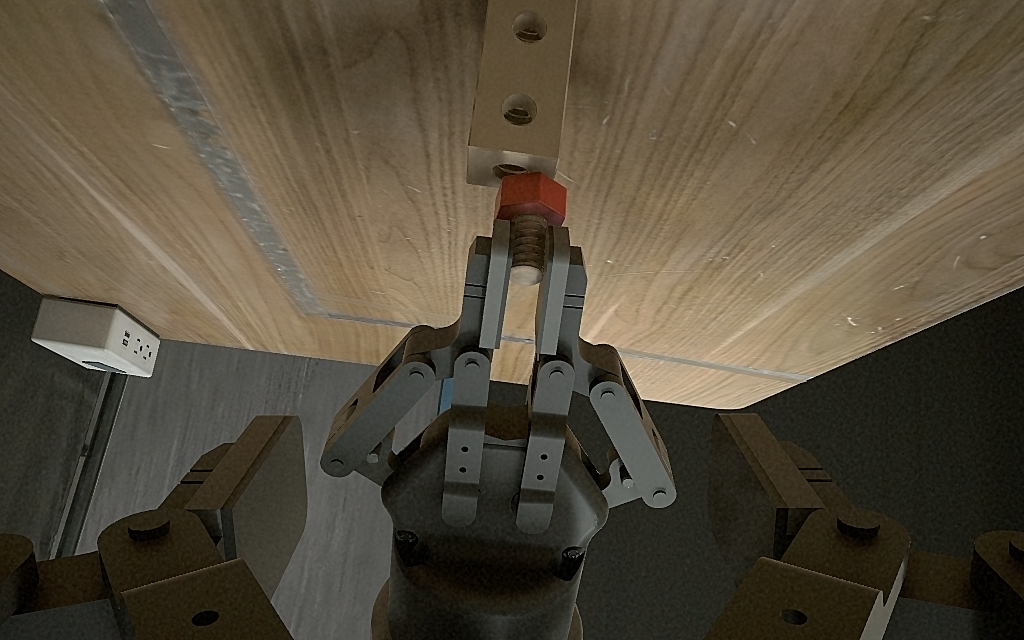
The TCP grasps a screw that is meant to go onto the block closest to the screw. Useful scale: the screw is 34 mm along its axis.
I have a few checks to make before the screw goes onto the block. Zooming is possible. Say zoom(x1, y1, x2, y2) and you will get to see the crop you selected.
zoom(440, 90, 650, 300)
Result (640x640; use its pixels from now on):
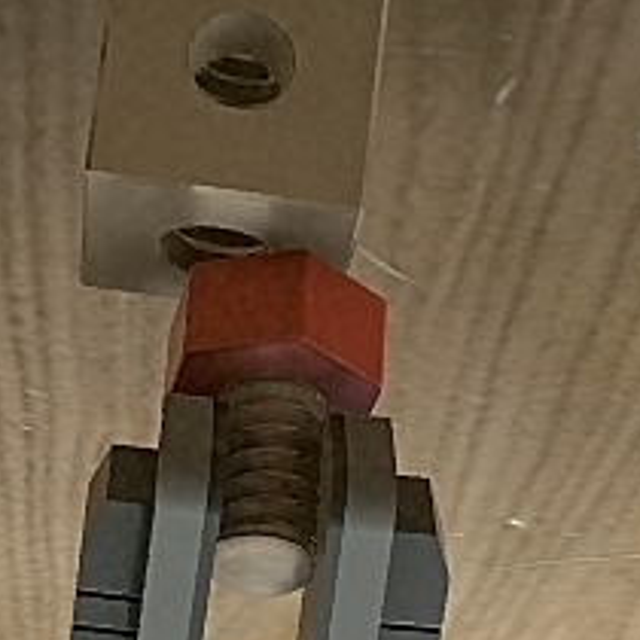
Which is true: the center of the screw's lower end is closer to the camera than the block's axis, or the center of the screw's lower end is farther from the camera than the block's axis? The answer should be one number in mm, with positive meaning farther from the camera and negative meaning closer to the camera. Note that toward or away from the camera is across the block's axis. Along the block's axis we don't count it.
4.9
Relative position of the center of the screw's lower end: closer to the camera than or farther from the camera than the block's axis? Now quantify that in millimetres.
4.9 mm farther
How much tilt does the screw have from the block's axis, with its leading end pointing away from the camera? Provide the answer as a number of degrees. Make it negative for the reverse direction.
14
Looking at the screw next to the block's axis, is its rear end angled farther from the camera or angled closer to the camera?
Closer
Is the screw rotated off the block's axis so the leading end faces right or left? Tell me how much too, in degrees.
2° left
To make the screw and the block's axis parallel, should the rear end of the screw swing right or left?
Left
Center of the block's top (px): (215, 252)
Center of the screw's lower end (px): (277, 313)
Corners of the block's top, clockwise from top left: (81, 175), (366, 212), (335, 322), (77, 288)
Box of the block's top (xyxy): [77, 175, 366, 322]
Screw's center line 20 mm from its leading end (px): (266, 463)
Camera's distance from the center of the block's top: 29.5 cm
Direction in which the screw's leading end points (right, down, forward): [0.07, -0.88, 0.47]
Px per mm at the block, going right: 9.1
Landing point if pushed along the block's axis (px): (281, 278)
